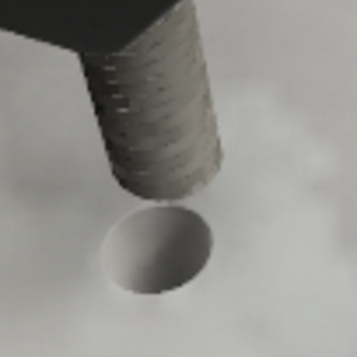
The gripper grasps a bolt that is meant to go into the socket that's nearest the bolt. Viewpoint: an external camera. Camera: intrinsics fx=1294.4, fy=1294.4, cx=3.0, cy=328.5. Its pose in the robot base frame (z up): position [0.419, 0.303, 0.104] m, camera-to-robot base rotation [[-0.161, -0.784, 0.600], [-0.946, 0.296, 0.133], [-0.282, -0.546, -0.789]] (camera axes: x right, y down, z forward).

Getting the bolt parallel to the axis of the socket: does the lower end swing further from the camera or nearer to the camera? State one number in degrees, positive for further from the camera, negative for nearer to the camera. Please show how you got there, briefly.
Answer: If it were straight, the bolt would be seen about 42° from end-on
It's seen about 43° from end-on
Its rear end leans 43 - 42 = 1° further from the camera, so its lower end points nearer to the camera
Answer: 1

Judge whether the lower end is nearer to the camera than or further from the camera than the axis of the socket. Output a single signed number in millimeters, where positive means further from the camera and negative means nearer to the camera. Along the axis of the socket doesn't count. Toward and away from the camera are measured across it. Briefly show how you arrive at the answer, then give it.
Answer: Lower end at [166, 162], socket at [156, 247]
Gap along the axis ≈ 11.4 mm
Pushed straight in, it lands at [192, 253]
Its miss has a component of 15.9 px nearer to the camera
Scale that way ≈ 9.56 px/mm
Offset = 15.9 / 9.56 = 1.7 mm
Answer: -1.7

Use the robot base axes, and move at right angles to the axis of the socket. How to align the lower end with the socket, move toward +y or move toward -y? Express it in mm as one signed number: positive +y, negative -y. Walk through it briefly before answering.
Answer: Move to the right ≈ -2.7 mm, along [-0.01, -1.00, 0.00]
Move further from the camera ≈ 1.7 mm, along [1.00, -0.01, 0.00]
y: -2.7 × -1.0 + 1.7 × -0.01 = 2.7 mm
Answer: 2.7

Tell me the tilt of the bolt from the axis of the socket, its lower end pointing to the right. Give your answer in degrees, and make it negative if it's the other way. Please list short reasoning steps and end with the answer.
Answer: Lower end at [166, 162]
10 mm back along its center line: [143, 65]
If it were straight, that would be at [140, 67]
The difference has a component of 3.8 px to the right
At about 14.79 px/mm, that's 3.8 / 14.79 = 0.3 mm
Its rear end leans asin(0.3 / 10) = 2° that way, so its lower end points to the left
Answer: -2

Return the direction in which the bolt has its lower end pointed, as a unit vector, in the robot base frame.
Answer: [-0.01, 0.03, -1.00]

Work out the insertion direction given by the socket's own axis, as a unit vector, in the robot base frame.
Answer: [0.00, 0.00, -1.00]

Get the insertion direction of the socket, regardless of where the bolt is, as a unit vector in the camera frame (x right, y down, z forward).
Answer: [0.28, 0.55, 0.79]

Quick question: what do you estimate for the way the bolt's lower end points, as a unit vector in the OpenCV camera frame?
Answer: [0.26, 0.56, 0.79]

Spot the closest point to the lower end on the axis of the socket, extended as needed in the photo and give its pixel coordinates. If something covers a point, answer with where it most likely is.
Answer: [127, 157]
